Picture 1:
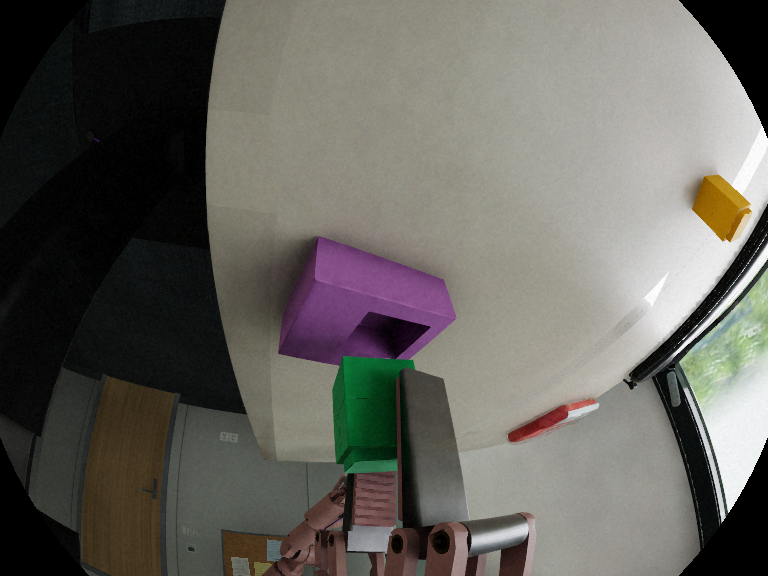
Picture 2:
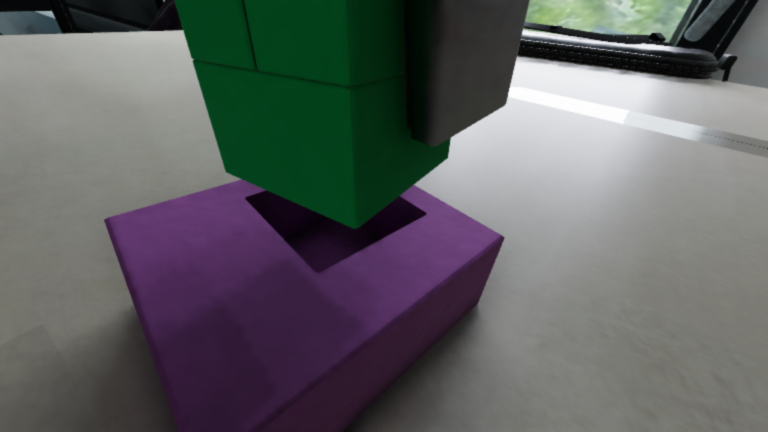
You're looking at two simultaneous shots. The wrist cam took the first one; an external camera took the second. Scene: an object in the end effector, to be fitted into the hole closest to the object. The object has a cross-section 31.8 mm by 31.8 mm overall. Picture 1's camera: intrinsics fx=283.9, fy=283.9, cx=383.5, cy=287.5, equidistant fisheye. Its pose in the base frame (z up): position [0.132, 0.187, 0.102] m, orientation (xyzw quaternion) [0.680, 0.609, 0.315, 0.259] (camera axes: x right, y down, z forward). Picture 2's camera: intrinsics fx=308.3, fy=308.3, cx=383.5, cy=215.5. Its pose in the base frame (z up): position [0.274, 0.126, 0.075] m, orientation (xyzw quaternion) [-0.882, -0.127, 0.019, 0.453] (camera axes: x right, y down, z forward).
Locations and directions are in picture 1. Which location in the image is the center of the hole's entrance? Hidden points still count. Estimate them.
x=383, y=338
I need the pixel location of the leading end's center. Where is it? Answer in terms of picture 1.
x=370, y=376
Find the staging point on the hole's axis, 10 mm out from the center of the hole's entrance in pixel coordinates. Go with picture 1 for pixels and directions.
x=386, y=356
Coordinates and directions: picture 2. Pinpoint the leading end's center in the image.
x=343, y=164
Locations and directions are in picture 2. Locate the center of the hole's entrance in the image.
x=336, y=205
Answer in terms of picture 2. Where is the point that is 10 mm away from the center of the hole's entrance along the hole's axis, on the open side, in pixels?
x=336, y=171
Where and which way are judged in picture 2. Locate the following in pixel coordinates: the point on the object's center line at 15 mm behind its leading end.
x=338, y=84
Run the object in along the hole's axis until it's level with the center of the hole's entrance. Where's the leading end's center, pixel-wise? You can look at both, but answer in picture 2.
x=343, y=229
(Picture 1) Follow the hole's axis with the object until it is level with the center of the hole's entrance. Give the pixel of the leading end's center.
x=367, y=345
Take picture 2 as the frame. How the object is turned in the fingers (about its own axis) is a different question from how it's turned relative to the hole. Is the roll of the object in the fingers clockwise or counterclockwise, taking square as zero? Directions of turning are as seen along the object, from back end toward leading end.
Counterclockwise
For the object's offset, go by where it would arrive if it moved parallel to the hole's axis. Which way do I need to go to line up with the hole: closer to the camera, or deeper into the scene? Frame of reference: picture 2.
Deeper into the scene.
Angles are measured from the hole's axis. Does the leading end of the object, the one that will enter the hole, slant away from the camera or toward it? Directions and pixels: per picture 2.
toward
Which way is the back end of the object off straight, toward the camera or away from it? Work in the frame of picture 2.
Away from the camera, by 2°.
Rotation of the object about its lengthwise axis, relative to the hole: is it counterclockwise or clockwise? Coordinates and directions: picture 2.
Counterclockwise
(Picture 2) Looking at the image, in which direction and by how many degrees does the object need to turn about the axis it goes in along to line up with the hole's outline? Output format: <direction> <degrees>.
clockwise 13
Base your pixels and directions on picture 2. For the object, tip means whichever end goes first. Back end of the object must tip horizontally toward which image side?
Right
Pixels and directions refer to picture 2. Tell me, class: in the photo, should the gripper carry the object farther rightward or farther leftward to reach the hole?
It should carry it farther leftward.
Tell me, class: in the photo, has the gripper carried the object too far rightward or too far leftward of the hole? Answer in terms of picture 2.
It has carried it too far rightward.
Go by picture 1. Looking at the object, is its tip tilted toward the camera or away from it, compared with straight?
away
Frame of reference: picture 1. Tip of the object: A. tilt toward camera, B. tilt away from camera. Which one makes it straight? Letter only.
A
